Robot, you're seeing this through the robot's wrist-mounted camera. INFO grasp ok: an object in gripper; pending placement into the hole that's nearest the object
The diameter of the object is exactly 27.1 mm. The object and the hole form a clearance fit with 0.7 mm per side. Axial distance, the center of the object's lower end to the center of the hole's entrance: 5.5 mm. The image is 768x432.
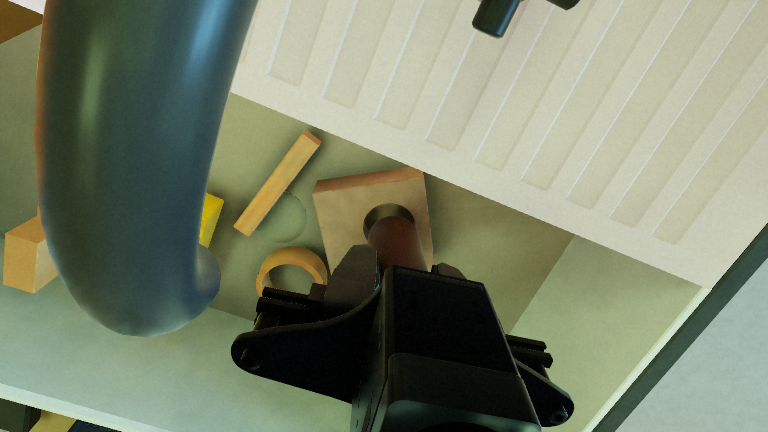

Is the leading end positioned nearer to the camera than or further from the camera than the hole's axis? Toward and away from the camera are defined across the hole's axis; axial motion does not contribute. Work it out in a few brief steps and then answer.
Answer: Leading end at (393, 239), hole at (389, 227)
Gap along the axis ≈ 5.5 mm
Pushed straight in, it lands at (393, 234)
Its miss has a component of 7.4 px further from the camera
Scale that way ≈ 1.67 px/mm
Offset = 7.4 / 1.67 = 4.4 mm
=> Further
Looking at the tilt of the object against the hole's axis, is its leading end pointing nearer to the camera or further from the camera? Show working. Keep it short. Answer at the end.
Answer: If it were straight, the object would be seen about 27° from end-on
It's seen about 21° from end-on
Its rear end leans 27 - 21 = 6° nearer to the camera, so its leading end points further from the camera
=> Further
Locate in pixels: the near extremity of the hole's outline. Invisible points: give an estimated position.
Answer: (388, 203)
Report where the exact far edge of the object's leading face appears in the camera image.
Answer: (394, 263)
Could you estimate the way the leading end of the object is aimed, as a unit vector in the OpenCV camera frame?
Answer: [-0.02, -0.30, 0.95]
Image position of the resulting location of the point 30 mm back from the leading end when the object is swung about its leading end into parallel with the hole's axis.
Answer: (394, 268)
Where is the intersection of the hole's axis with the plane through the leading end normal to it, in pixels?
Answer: (389, 232)
